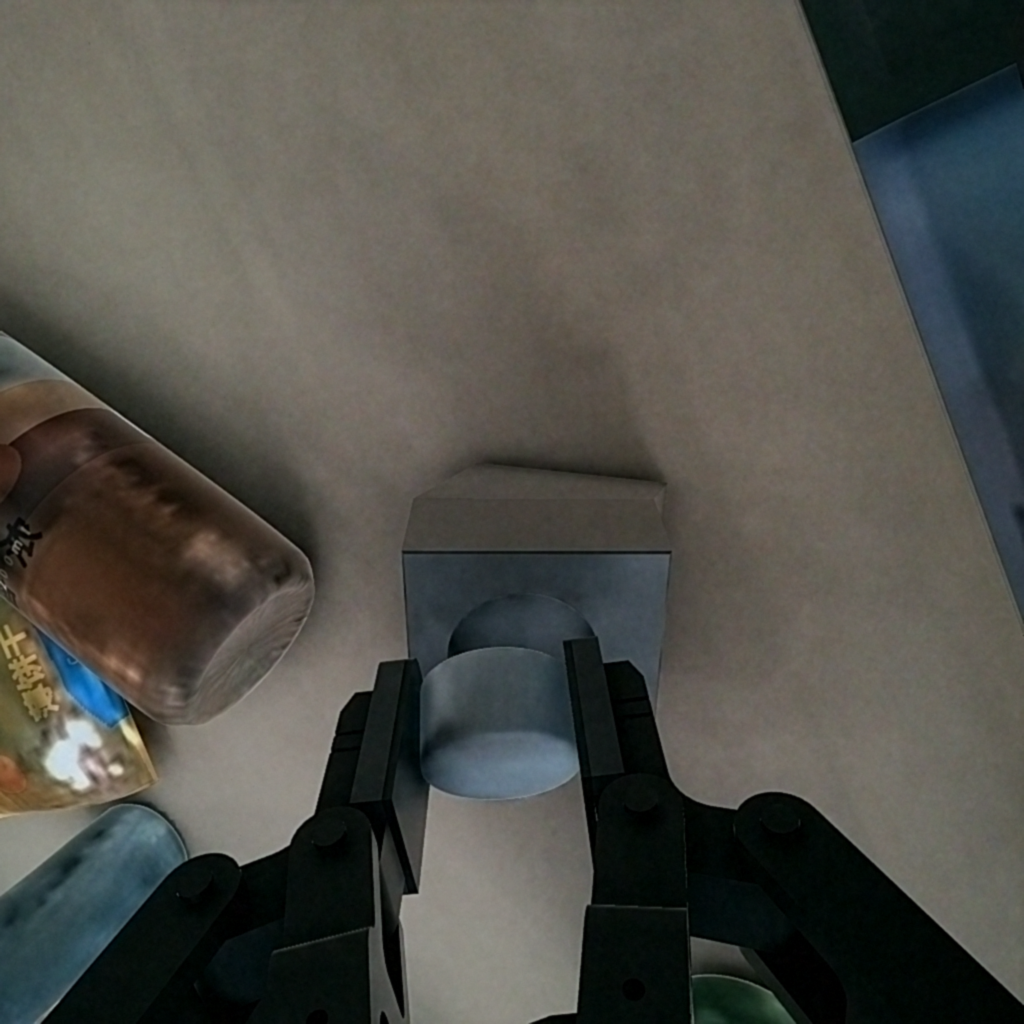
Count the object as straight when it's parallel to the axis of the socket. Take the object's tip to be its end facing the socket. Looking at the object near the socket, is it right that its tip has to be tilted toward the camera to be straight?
No
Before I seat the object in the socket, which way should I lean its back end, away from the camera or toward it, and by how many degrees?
Toward the camera, by 23 degrees.
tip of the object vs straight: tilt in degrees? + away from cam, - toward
-23°
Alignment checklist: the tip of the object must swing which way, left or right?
right
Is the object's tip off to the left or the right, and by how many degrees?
The left, 4°
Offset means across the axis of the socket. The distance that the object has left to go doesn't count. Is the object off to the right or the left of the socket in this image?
The left
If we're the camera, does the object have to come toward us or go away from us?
away from us
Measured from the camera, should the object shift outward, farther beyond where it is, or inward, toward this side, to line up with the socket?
Outward
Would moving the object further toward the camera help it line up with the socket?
No
